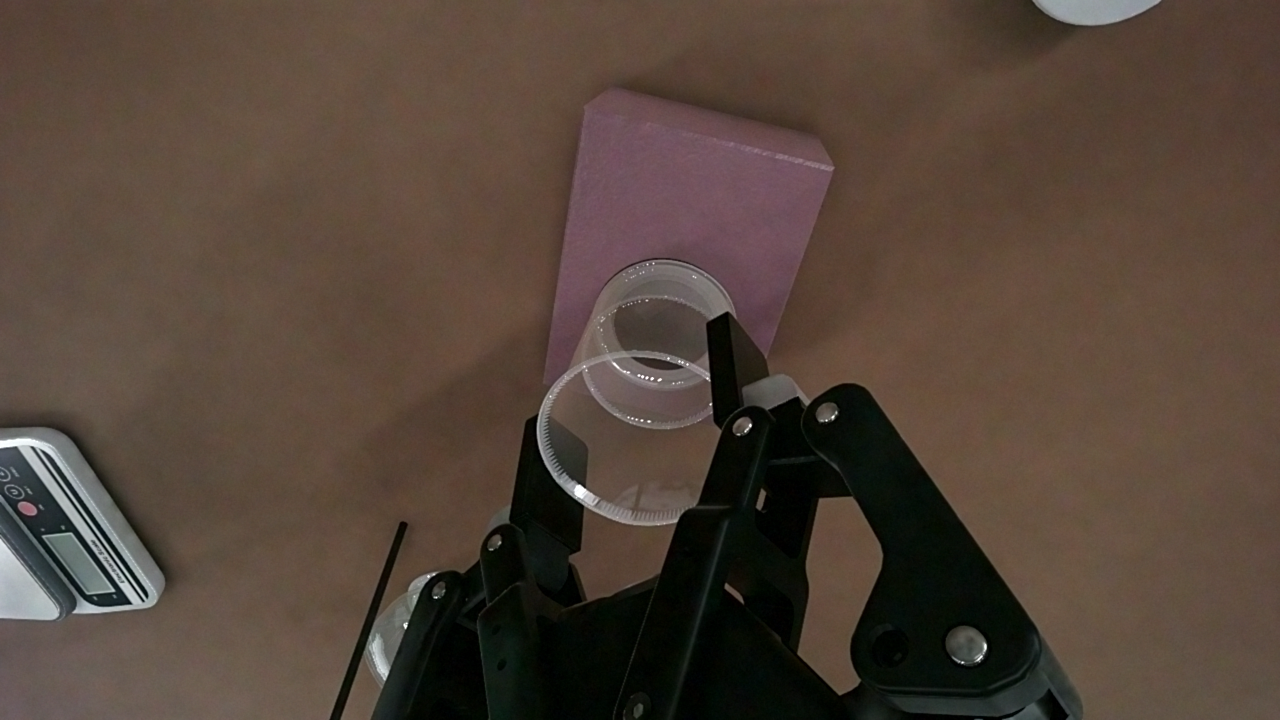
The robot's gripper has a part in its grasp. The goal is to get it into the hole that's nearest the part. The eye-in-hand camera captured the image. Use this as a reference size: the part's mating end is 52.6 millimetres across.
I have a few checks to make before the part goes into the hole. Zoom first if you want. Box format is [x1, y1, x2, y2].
[500, 60, 860, 420]
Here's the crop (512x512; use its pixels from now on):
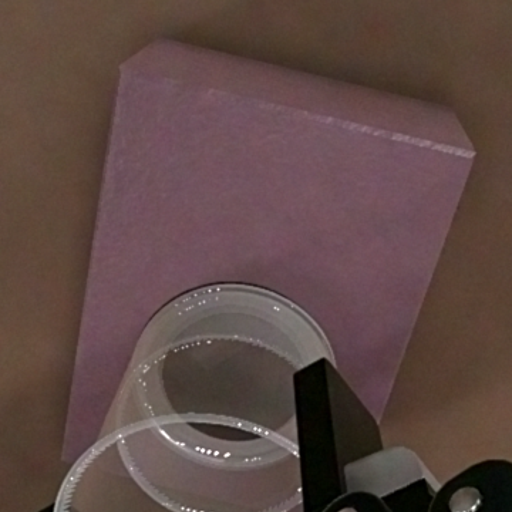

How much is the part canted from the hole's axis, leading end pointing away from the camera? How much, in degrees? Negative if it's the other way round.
-1

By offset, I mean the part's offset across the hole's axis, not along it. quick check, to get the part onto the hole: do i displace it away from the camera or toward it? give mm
away from the camera, 3.0 mm
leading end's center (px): (234, 376)
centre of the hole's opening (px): (232, 377)
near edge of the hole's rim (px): (253, 283)
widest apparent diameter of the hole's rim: 202 px
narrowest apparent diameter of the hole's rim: 179 px
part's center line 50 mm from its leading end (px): (213, 484)
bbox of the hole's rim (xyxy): [133, 281, 334, 462]
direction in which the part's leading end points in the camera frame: [0.12, -0.51, 0.85]
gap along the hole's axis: 5.2 mm
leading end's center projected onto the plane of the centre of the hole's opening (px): (236, 367)
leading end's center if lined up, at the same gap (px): (230, 386)
